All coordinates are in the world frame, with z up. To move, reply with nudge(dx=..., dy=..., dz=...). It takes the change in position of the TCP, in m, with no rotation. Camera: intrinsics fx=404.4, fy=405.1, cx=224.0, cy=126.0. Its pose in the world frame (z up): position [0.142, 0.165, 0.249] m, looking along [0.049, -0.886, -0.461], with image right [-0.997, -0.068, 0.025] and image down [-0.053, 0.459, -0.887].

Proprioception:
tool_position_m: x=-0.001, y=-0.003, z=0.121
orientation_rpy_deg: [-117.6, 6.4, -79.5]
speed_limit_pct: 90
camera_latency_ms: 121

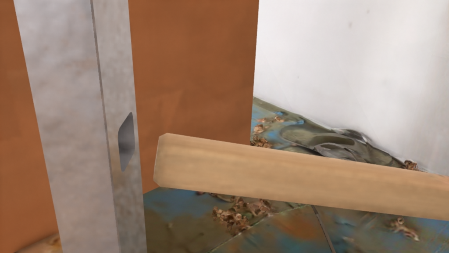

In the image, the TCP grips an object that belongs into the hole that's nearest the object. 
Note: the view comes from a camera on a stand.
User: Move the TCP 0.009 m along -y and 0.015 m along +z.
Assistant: nudge(dx=0.000, dy=-0.009, dz=0.015)
